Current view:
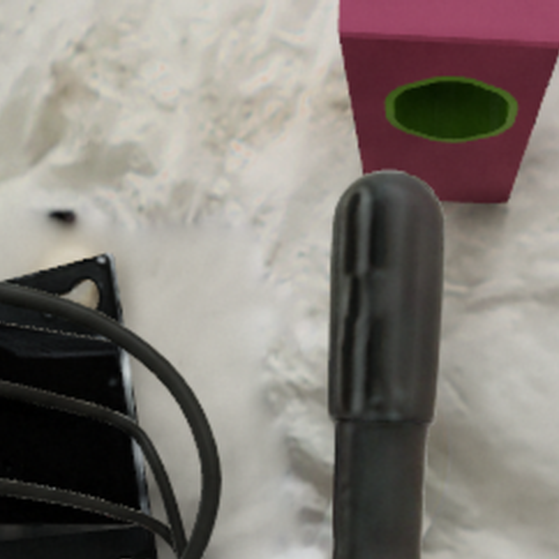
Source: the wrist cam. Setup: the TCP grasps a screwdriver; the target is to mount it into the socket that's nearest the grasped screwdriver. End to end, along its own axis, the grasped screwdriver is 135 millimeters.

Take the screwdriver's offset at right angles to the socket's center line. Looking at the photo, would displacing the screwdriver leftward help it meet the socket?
No

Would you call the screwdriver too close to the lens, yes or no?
Yes

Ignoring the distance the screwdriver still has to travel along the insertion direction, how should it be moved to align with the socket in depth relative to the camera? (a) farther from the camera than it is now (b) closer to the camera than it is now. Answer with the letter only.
a

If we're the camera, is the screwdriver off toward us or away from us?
toward us

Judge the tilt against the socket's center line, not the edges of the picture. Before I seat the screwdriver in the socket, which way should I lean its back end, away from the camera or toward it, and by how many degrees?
Toward the camera, by 2 degrees.

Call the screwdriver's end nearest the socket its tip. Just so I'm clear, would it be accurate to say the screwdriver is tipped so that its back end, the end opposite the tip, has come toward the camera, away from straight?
No
